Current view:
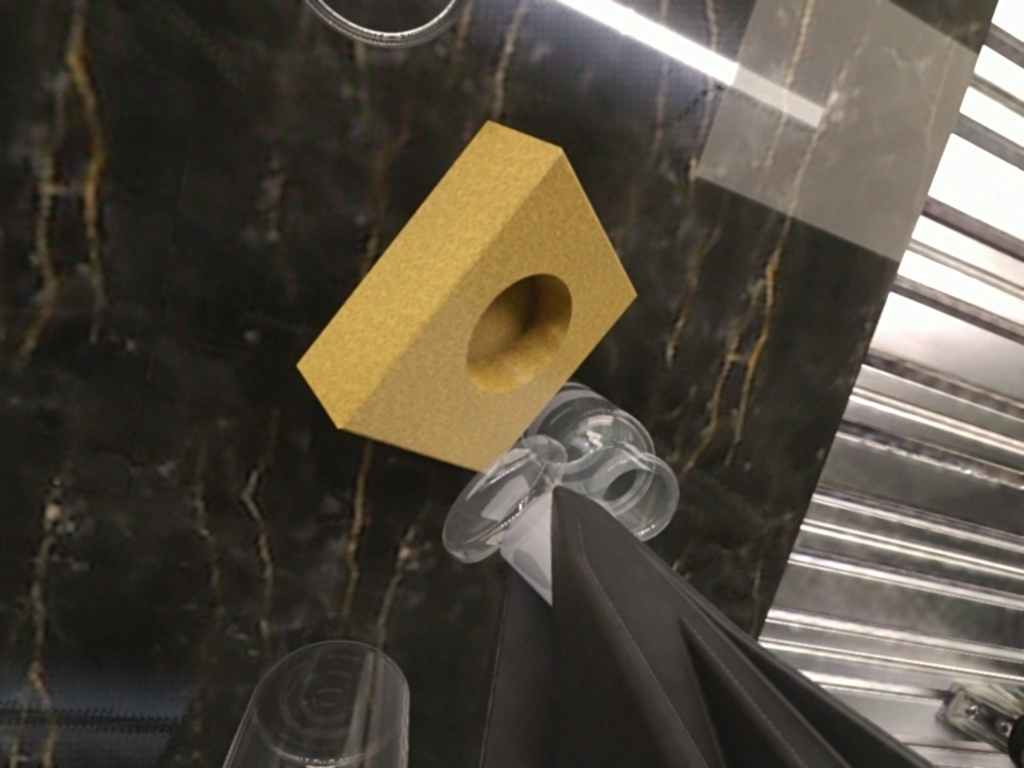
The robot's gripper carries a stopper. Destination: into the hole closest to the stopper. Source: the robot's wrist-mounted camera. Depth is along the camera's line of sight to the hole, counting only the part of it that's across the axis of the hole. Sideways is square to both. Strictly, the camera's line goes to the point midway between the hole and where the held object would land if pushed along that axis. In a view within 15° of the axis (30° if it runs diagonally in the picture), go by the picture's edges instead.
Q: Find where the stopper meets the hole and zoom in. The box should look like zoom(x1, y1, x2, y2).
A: zoom(110, 260, 610, 760)
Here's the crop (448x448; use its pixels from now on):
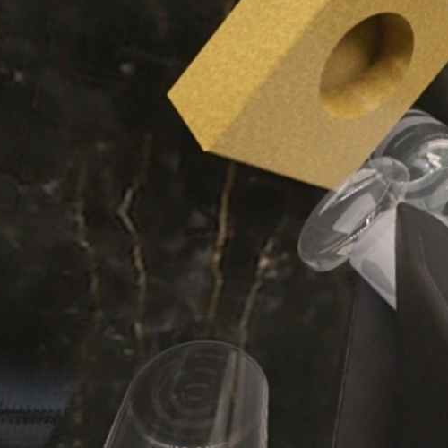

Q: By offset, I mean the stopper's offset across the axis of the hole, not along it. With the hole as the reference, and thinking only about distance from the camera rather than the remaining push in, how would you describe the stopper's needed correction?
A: Further from the camera

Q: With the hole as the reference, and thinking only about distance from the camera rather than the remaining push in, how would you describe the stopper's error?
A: Closer to the camera than the target

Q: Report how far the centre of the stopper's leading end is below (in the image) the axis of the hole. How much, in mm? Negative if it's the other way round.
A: 34.7

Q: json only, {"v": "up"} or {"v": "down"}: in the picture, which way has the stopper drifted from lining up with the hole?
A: {"v": "down"}

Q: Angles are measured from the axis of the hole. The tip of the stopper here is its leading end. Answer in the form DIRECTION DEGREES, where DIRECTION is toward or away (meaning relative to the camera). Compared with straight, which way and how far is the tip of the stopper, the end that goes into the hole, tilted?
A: toward 6

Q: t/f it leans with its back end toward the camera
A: false
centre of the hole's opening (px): (369, 69)
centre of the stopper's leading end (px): (349, 206)
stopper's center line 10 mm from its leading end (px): (374, 231)
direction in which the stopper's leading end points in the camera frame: [-0.67, -0.56, 0.48]
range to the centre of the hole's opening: 13.6 cm
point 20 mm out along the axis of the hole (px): (411, 101)
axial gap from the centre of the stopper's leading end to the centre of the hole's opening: 29.7 mm
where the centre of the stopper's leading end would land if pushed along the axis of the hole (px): (294, 144)
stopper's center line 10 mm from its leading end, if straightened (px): (372, 232)
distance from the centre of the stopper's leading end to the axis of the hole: 34.7 mm
